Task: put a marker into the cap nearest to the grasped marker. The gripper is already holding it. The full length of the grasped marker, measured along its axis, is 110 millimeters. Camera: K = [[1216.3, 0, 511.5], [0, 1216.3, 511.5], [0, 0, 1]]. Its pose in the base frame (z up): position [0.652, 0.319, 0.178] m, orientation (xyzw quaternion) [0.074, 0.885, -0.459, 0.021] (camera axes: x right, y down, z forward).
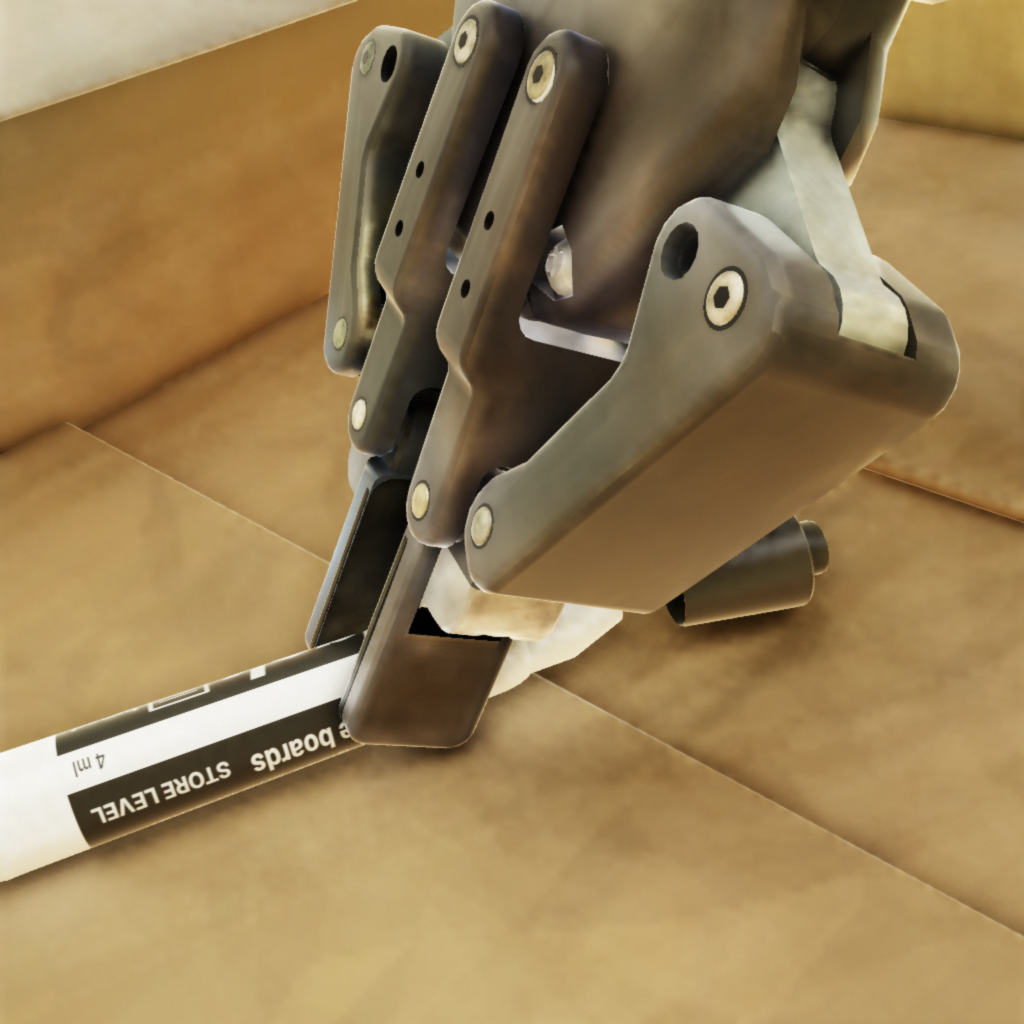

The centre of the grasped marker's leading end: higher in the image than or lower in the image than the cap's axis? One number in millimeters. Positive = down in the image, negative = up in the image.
0

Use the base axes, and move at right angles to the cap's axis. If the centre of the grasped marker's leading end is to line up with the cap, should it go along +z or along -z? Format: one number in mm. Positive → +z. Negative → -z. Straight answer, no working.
0

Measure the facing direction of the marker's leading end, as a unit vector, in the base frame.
[-0.96, -0.28, 0.00]

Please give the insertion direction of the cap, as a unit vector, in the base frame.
[-0.99, -0.15, 0.01]

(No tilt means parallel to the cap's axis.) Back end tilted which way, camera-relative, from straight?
Toward the camera.

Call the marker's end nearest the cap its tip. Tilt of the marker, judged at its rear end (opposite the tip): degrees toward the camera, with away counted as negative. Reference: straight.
6°

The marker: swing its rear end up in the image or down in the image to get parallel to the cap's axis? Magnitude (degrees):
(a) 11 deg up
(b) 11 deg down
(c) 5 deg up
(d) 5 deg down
c

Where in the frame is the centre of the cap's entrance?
x=671, y=584

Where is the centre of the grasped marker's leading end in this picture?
x=612, y=598

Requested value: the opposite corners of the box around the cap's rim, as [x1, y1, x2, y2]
[656, 543, 686, 624]

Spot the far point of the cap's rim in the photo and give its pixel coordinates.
x=661, y=586

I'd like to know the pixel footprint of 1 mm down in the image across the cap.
5.7

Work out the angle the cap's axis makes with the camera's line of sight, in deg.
75 deg

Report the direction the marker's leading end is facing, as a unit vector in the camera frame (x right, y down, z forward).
[0.92, -0.30, 0.25]

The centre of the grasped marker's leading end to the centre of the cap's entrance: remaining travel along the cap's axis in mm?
11 mm

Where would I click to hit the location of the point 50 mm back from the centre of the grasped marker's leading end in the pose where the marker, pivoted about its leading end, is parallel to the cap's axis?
x=329, y=673

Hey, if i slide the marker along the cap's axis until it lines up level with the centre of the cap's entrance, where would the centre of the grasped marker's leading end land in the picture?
x=671, y=583

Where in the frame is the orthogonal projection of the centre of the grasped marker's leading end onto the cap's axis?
x=612, y=599
